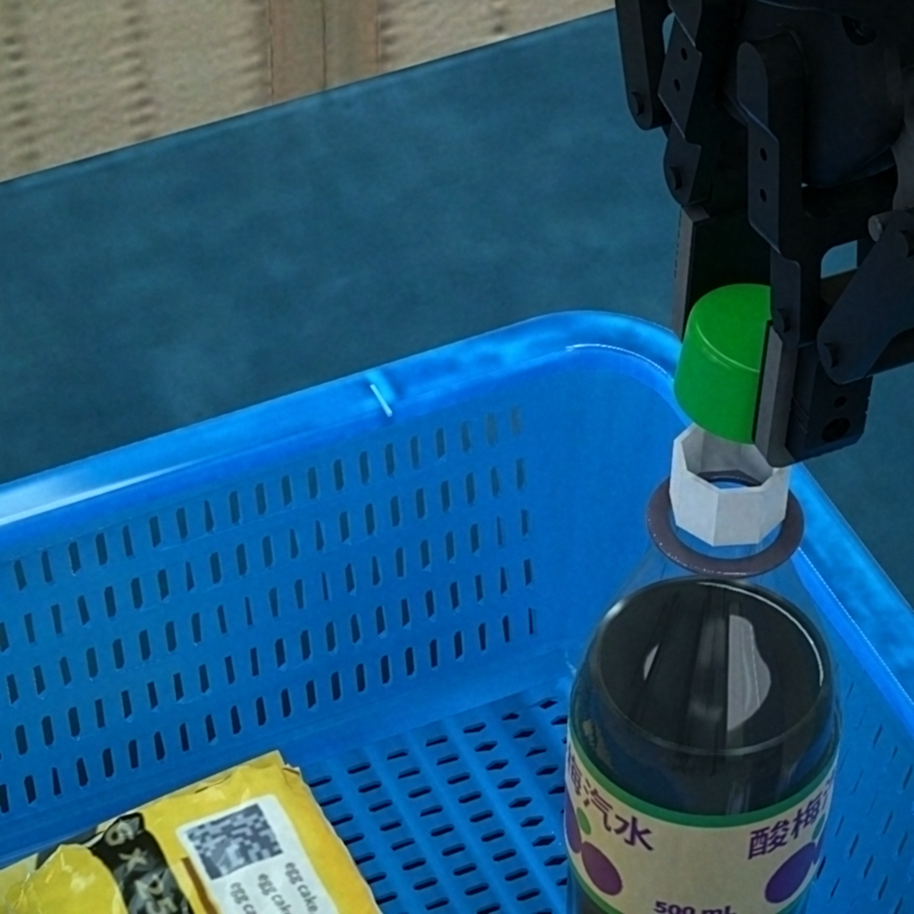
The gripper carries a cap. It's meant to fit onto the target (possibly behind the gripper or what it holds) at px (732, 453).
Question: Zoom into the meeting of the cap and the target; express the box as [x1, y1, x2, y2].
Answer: [590, 300, 870, 580]
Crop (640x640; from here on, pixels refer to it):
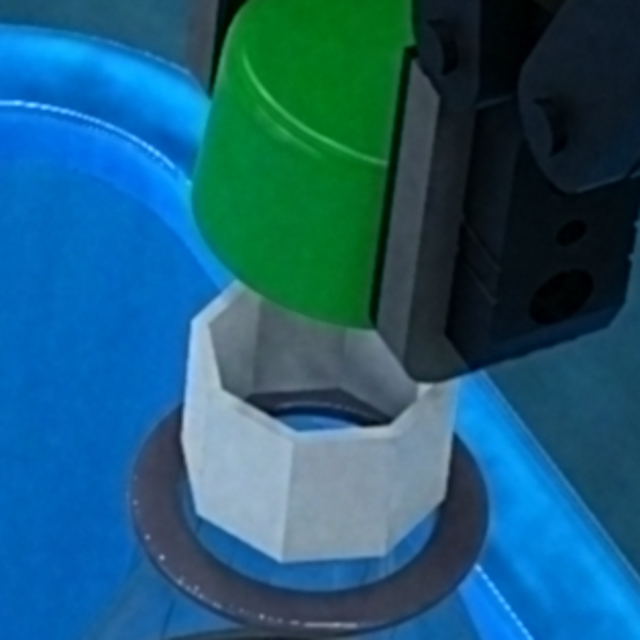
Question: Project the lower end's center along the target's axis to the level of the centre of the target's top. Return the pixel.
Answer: (344,311)
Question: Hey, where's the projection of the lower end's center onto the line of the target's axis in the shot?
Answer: (333,257)
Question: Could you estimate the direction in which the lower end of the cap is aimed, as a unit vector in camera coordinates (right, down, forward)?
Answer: [-0.14, 0.74, 0.66]
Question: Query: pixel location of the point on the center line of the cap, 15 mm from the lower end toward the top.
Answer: (385,95)
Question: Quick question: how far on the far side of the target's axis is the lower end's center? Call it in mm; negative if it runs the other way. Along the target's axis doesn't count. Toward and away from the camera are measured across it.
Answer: 5
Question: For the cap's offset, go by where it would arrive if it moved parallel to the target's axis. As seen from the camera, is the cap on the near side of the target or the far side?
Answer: far
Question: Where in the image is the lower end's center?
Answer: (353,219)
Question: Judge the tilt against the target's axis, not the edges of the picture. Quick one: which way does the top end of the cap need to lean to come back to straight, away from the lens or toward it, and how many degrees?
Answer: Toward the lens, 4.2°
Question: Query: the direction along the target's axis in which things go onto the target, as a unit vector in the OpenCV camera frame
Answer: [-0.02, 0.70, 0.71]
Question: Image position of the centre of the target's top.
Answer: (324,349)
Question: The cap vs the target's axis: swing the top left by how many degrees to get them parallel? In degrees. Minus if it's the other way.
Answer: 6.5
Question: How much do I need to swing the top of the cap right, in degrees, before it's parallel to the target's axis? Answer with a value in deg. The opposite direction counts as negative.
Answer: -6.5
